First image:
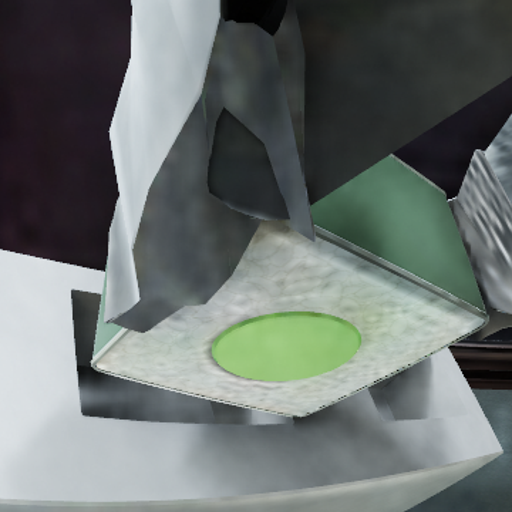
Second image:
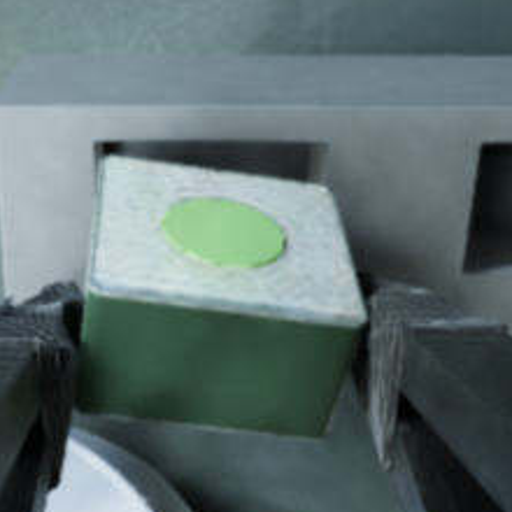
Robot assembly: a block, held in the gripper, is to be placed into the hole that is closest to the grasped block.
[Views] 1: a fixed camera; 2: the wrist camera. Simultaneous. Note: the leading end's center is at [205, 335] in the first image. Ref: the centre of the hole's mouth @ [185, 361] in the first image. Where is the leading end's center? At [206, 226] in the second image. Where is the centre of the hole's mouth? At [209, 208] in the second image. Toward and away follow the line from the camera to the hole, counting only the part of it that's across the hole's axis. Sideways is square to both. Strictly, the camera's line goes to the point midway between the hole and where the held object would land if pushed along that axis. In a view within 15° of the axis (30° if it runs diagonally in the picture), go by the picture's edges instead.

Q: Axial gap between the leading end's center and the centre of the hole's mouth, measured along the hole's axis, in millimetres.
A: 8.0 mm
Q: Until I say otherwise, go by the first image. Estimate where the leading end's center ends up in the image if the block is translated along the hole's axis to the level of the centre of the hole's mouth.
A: [182, 362]
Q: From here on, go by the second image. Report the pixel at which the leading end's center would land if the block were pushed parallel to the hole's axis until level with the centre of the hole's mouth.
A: [205, 210]
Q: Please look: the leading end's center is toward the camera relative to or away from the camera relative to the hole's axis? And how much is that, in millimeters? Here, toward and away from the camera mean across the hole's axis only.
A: Away, 0.3 mm
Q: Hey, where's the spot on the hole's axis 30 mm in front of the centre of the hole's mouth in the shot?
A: [215, 274]
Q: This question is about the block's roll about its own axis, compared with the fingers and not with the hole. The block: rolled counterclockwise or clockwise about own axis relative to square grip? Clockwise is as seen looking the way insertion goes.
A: Clockwise
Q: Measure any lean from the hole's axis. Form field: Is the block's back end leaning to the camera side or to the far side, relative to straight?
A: The back end leans 11.7° to the far side.
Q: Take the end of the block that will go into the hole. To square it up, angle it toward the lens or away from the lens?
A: Away from the lens
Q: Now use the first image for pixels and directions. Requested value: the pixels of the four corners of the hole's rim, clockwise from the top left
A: [70, 287], [257, 320], [295, 424], [81, 417]
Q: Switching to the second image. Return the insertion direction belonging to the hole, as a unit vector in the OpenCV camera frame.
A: [0.01, -0.44, 0.90]
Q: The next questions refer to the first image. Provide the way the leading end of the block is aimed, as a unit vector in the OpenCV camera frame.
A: [-0.57, 0.51, 0.65]
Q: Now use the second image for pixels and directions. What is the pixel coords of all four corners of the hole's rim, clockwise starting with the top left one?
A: [93, 139], [328, 140], [318, 273], [97, 272]
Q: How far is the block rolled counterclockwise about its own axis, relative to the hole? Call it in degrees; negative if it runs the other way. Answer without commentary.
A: -8.8
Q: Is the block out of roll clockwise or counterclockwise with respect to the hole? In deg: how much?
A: Clockwise, 8.8°
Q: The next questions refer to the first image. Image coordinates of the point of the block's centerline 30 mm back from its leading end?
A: [337, 234]
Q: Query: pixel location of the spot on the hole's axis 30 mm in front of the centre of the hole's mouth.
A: [288, 239]
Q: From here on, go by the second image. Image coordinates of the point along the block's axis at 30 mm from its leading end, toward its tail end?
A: [213, 336]
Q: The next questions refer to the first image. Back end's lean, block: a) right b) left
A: a
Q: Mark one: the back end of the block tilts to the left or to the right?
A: right
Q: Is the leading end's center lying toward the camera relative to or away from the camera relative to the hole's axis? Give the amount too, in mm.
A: Toward, 0.8 mm
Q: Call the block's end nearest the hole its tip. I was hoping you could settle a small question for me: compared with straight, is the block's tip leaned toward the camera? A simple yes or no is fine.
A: No
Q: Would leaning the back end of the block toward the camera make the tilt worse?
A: Yes
